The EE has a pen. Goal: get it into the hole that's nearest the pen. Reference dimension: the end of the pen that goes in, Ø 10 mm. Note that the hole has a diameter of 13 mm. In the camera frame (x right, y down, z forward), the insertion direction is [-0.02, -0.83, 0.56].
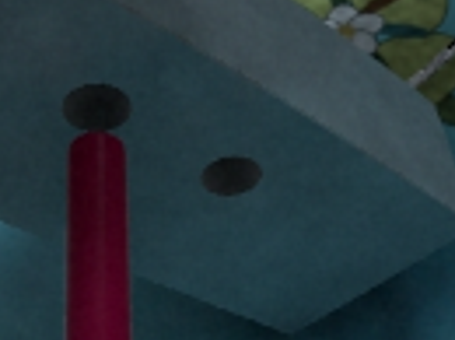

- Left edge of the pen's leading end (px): (67, 147)
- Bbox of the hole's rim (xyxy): [62, 83, 131, 132]
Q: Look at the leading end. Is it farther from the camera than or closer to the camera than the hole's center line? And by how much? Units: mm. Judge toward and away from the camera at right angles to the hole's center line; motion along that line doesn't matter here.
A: Closer, 3.9 mm
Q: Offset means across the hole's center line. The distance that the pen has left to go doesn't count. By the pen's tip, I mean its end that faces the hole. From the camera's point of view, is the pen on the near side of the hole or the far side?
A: The near side.
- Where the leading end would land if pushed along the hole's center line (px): (95, 93)
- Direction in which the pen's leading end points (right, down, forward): [-0.01, -0.89, 0.45]
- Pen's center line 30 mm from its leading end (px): (98, 310)
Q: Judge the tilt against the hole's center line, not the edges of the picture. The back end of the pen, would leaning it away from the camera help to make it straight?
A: No
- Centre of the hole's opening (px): (96, 108)
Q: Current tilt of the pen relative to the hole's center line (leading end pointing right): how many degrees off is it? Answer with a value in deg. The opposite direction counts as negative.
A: 0
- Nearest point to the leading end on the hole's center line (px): (97, 162)
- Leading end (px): (96, 147)
